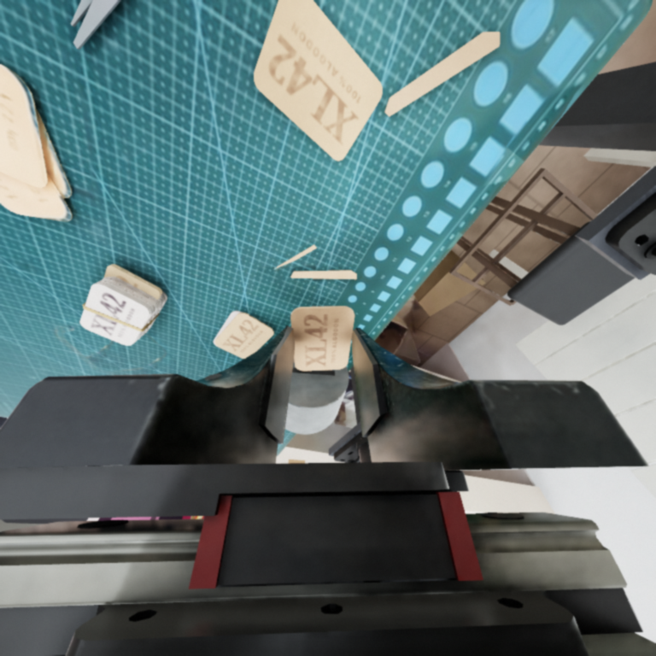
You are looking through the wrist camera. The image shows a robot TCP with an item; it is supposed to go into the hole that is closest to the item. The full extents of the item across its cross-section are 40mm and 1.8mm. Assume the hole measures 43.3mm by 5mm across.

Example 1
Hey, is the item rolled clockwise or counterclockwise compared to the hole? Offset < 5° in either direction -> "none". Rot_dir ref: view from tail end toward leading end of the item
none
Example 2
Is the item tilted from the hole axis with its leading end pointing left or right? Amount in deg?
Right, 7°
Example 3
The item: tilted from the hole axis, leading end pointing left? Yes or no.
No
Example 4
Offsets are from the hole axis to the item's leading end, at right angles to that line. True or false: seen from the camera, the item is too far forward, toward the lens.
True
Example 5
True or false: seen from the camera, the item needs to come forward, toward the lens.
False
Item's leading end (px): (321,369)
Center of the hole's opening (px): (310,371)
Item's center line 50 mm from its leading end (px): (322,318)
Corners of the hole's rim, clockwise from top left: (284,367), (334,370), (335,375), (284,371)
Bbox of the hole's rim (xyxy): [284, 367, 335, 375]
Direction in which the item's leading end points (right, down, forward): [-0.04, 0.76, 0.65]
